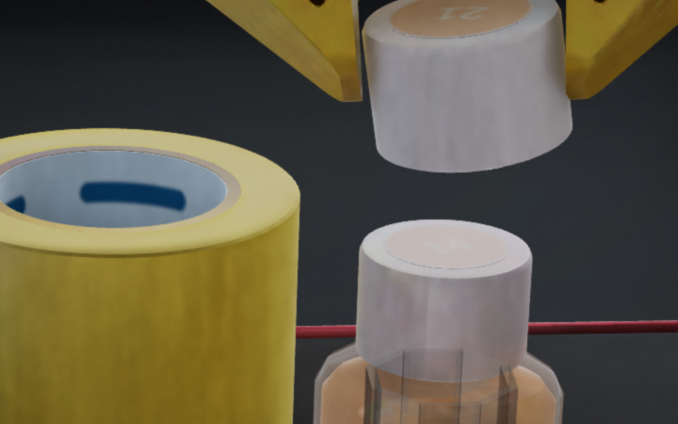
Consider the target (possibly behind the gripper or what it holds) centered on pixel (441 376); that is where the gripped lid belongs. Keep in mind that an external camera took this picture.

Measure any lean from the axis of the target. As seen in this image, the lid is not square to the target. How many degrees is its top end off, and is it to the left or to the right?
9 degrees, to the left
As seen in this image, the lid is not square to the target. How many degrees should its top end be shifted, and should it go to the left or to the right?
9 degrees, to the right
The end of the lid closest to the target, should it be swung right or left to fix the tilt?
It should be swung left.
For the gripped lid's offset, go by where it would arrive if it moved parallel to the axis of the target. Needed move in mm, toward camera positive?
2.5 mm
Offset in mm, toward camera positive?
-2.5 mm
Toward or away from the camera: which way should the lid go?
Toward the camera
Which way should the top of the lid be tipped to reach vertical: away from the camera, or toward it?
away
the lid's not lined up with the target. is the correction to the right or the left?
to the left
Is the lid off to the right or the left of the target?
It's off to the right.
